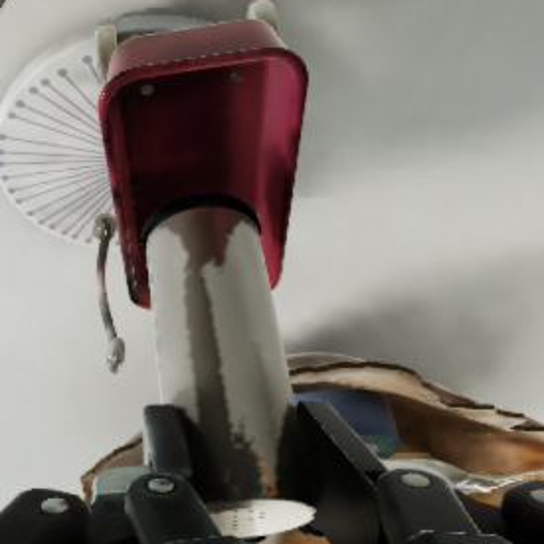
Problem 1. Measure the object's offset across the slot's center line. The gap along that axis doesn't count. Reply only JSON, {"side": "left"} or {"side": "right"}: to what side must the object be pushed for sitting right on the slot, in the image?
{"side": "right"}

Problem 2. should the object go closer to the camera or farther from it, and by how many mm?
closer to the camera, 5.8 mm

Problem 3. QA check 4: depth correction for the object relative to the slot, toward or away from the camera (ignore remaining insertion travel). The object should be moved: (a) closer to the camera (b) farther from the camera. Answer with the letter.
a
